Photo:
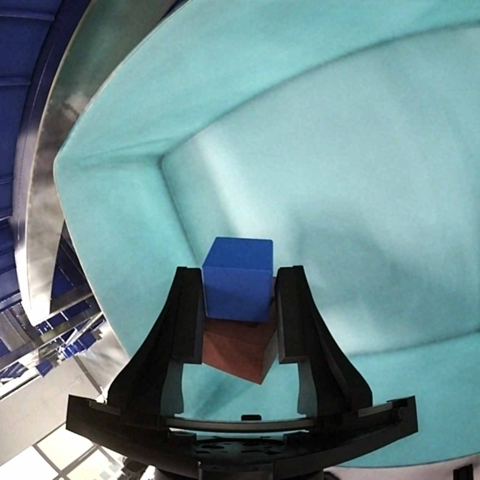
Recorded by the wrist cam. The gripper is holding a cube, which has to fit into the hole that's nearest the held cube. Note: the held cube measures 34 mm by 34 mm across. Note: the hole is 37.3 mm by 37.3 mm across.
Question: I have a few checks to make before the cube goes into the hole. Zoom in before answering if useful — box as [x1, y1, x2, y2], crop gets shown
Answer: [120, 220, 330, 430]
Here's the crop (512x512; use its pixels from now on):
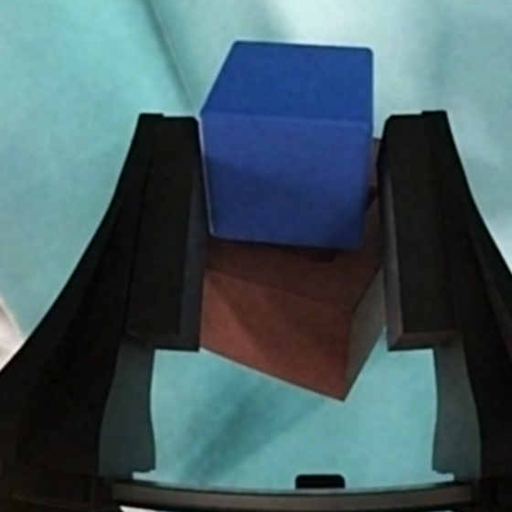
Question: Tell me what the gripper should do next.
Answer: Tilt the cube's rear end 8° away from the camera, pivoting on its leading end. Twist it 19° clockwise, as seen from its rear end. Shift the cube 10.4 mm away from the camera. Then slide it straight in.
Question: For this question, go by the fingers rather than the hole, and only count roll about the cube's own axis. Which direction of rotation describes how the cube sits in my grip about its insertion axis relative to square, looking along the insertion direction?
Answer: Clockwise
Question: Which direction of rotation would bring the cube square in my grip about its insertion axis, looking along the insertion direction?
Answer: Counterclockwise
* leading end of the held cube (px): (293, 197)
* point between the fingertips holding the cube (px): (293, 109)
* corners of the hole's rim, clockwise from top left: (195, 222), (265, 159), (382, 188), (329, 265)
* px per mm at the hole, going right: 3.8
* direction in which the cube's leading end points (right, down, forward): [0.00, 0.90, 0.44]
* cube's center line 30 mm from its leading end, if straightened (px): (294, 83)
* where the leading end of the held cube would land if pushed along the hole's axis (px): (293, 228)
